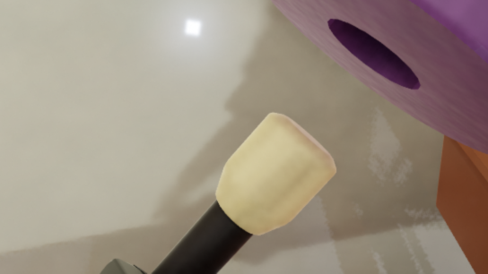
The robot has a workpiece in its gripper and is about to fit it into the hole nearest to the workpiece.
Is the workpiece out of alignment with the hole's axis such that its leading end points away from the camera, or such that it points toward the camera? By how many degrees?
3° toward
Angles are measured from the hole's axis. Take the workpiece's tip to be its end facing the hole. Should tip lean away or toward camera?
away
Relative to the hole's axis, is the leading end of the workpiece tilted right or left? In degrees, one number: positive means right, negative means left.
3
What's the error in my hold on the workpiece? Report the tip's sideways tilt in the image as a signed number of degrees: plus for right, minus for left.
3°
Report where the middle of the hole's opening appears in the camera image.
(371,54)
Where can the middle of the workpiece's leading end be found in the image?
(308,135)
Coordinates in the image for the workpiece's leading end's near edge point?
(306,138)
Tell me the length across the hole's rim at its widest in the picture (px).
113
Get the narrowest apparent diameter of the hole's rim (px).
27
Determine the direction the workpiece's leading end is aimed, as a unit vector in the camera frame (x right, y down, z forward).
[0.65, -0.75, -0.12]
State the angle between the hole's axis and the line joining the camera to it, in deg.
77
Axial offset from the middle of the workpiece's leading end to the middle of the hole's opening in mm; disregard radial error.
14.6 mm
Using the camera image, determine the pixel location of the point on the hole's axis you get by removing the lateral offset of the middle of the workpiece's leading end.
(307,134)
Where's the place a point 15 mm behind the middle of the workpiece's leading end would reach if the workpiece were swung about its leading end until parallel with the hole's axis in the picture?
(243,215)
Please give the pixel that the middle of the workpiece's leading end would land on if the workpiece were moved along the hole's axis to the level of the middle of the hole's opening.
(373,55)
